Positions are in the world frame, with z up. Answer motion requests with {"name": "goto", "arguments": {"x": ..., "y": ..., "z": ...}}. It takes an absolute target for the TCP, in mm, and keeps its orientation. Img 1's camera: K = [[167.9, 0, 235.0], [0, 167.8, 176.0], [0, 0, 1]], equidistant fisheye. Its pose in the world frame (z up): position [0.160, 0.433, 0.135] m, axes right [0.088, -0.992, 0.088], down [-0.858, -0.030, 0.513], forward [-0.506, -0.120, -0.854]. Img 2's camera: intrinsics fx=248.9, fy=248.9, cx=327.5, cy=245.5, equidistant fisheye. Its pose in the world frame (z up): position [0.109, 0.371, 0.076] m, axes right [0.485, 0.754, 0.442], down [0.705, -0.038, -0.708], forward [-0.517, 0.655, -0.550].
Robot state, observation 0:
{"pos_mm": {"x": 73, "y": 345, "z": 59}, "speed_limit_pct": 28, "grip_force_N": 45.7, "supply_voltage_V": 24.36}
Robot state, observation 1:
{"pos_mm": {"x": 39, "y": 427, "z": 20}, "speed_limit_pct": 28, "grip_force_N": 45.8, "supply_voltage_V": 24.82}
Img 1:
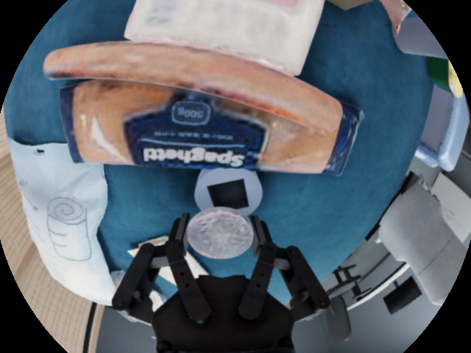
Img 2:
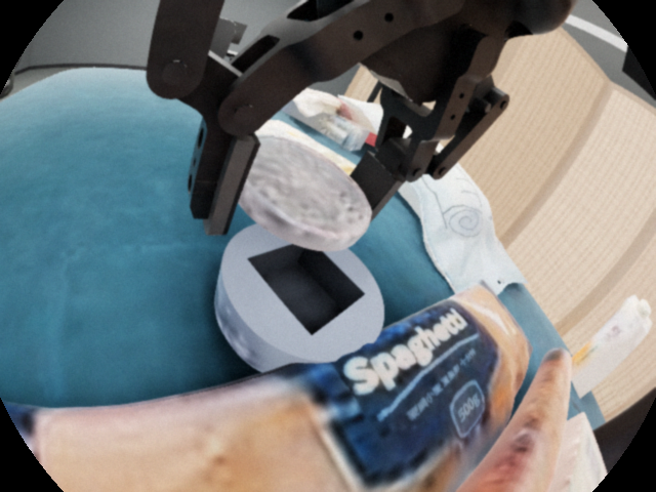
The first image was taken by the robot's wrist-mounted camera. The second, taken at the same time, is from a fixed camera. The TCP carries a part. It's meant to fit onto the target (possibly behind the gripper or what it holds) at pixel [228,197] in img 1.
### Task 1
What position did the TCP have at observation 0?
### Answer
{"x": 73, "y": 345, "z": 59}

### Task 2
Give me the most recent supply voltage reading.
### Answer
24.82 V
